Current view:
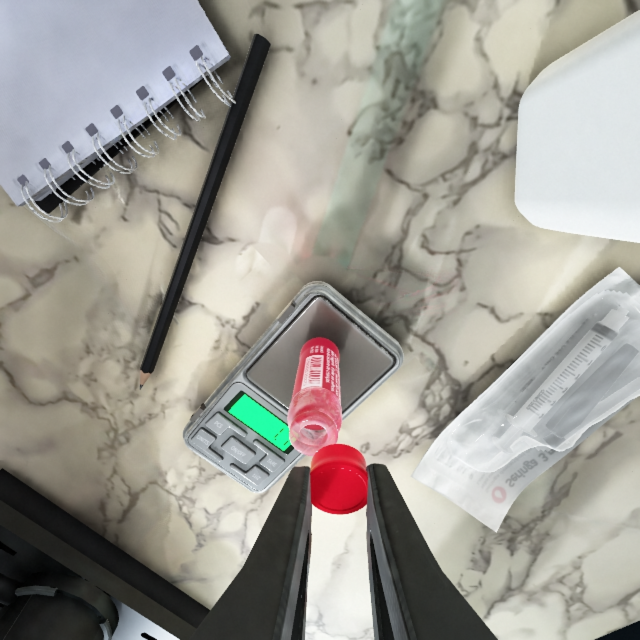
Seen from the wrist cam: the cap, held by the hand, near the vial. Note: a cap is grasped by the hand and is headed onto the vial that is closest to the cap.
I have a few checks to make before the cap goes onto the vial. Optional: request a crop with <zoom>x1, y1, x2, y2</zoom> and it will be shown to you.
<zoom>220, 370, 390, 540</zoom>
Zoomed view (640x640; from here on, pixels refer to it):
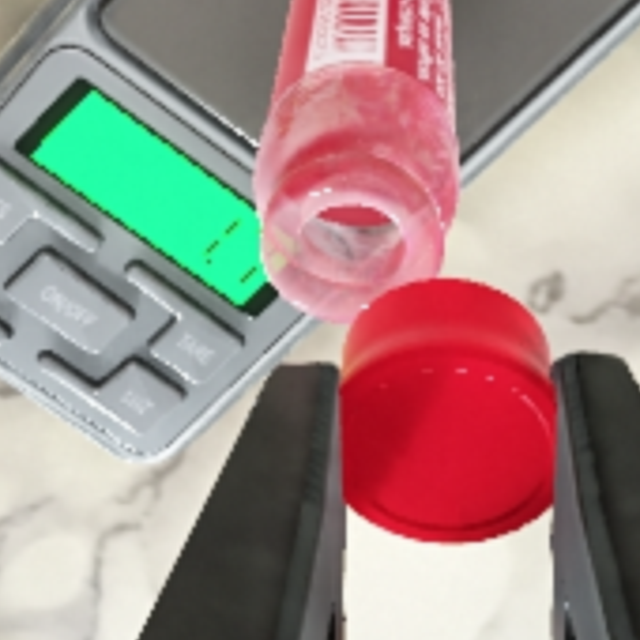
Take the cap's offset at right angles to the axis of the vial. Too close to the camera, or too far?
Too far.
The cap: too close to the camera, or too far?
Too far
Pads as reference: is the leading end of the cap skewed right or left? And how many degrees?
0 degrees
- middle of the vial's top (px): (351, 254)
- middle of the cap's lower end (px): (446, 359)
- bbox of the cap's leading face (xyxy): [342, 274, 550, 439]
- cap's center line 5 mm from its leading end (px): (446, 409)
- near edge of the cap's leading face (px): (449, 274)
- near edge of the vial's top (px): (352, 175)
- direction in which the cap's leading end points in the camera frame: [0.04, -0.35, 0.94]
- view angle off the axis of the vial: 39 degrees
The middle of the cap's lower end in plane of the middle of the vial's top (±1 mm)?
no
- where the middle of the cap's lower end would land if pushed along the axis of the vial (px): (444, 273)
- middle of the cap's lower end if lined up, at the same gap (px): (344, 339)
